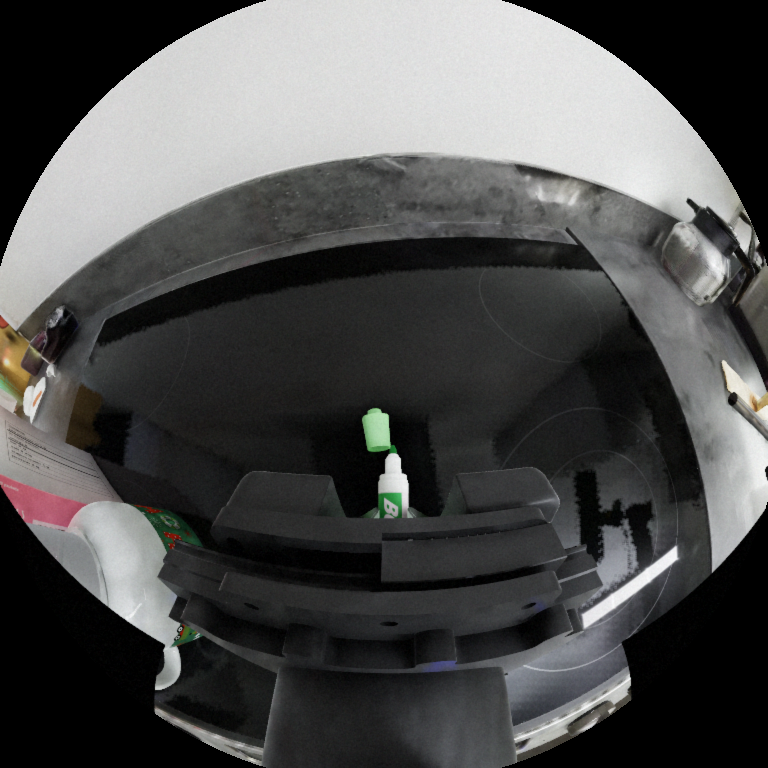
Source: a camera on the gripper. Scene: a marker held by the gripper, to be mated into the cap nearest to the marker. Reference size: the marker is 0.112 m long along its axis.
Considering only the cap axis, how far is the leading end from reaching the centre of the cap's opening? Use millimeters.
3 mm
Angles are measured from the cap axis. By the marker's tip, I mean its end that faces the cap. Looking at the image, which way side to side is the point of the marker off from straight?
Right
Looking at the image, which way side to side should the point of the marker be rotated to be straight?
Left
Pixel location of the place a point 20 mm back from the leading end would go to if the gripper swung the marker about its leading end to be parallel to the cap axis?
[397, 476]
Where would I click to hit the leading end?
[392, 445]
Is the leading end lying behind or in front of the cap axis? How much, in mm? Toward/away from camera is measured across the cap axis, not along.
Can't tell exactly from this view: probably between 20 mm in front and 8 mm in front. A closer look or another angle would help.
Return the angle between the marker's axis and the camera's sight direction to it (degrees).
74
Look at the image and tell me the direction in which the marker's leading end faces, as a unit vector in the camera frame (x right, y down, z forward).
[0.00, -0.87, 0.49]
